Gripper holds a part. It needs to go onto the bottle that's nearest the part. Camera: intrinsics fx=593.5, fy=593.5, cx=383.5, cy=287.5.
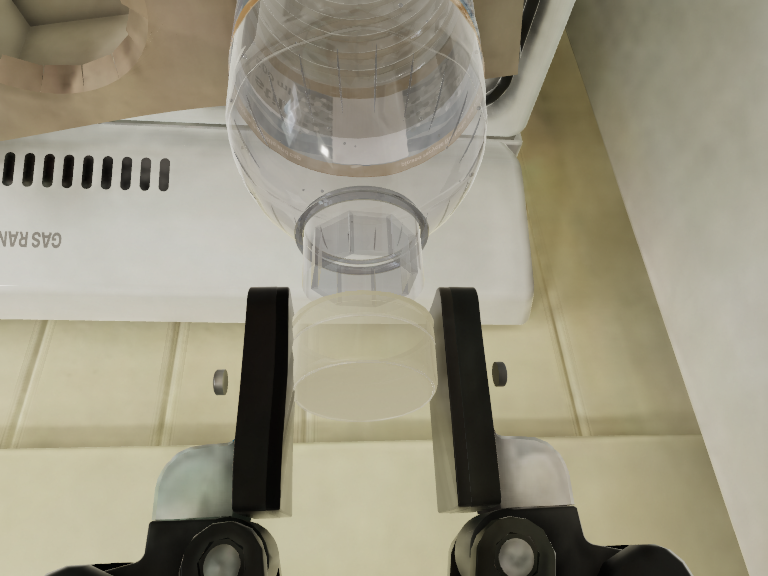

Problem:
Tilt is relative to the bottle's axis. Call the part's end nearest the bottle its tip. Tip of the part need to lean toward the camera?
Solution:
Yes
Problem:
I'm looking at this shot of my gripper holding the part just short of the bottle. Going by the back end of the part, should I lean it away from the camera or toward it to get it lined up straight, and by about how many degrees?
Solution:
Away from the camera, 3°
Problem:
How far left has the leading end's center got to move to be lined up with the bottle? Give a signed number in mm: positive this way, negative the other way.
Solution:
-1
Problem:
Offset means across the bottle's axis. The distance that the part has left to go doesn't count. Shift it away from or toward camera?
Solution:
Away
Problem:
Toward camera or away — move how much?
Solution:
1 mm away from the camera.
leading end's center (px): x=362, y=330
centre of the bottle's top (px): x=363, y=280
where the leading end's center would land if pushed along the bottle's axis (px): x=360, y=279
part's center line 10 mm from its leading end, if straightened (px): x=363, y=379
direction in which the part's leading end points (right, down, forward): [-0.04, -0.82, 0.57]
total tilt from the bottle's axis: 3 degrees
